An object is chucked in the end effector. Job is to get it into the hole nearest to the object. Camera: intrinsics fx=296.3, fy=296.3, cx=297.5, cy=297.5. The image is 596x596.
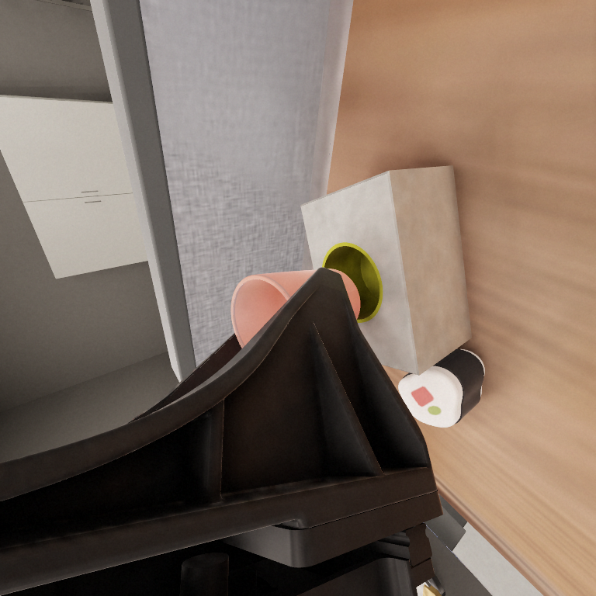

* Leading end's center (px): [335, 299]
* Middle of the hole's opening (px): [348, 284]
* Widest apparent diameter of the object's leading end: 61 px
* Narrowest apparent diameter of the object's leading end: 48 px
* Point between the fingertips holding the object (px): [296, 292]
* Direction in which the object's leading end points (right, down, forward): [0.66, -0.23, 0.72]
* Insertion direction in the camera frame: [0.80, -0.28, 0.53]
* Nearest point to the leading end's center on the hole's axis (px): [339, 287]
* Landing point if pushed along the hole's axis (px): [344, 295]
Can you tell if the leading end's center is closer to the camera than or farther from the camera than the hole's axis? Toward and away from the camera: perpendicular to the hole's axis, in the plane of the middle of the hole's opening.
Farther
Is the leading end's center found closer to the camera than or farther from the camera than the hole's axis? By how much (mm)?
6.9 mm farther
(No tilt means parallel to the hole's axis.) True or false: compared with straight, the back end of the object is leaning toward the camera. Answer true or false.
true
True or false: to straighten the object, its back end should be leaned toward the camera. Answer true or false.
false
